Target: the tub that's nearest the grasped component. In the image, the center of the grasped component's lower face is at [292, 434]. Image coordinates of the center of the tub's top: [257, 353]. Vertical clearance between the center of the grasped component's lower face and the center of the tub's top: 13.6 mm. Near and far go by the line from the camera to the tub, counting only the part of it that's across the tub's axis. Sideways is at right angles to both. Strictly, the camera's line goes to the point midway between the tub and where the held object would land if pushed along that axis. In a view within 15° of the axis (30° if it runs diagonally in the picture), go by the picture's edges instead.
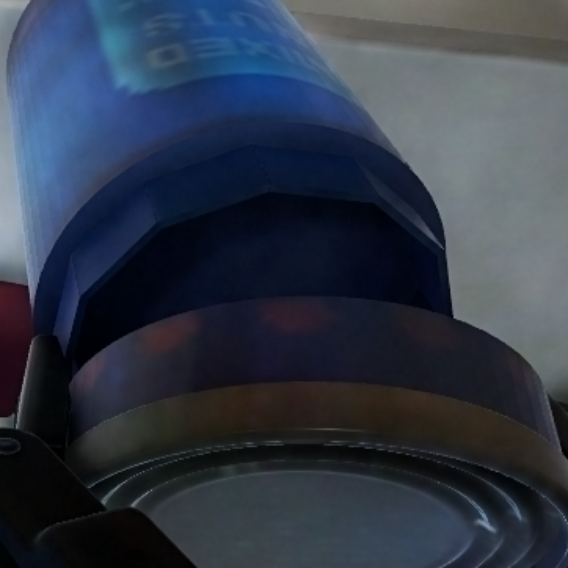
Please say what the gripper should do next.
Swing the grasped component's tail end 16° right and 9° toward the camera, pivoting on its leading end. Move the grasped component 5.4 mm toward the camera. Then guide it straight on.
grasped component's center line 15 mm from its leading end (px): [298, 526]
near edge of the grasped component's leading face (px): [226, 303]
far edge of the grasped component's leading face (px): [338, 526]
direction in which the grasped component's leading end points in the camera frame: [0.09, -0.78, 0.62]
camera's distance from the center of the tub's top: 15.7 cm
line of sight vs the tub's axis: 46°
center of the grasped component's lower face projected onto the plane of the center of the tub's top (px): [267, 373]
